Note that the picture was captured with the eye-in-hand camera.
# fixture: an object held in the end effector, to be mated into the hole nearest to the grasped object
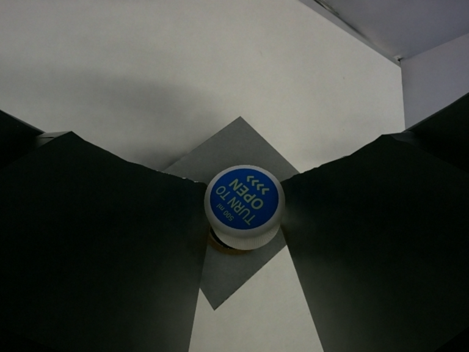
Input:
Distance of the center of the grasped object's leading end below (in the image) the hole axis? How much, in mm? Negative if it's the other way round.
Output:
+2.7

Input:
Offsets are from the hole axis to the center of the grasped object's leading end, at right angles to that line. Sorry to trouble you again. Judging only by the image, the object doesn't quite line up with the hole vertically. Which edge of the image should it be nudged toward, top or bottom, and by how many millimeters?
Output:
Top, 2.7 mm

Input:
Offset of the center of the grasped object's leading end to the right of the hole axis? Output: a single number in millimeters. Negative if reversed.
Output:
+6.6

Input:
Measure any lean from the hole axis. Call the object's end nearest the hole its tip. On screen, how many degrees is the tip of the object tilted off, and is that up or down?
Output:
13°, down
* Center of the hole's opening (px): (234, 216)
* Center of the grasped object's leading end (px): (245, 213)
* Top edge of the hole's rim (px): (234, 187)
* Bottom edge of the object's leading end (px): (245, 250)
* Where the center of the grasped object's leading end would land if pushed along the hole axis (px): (246, 221)
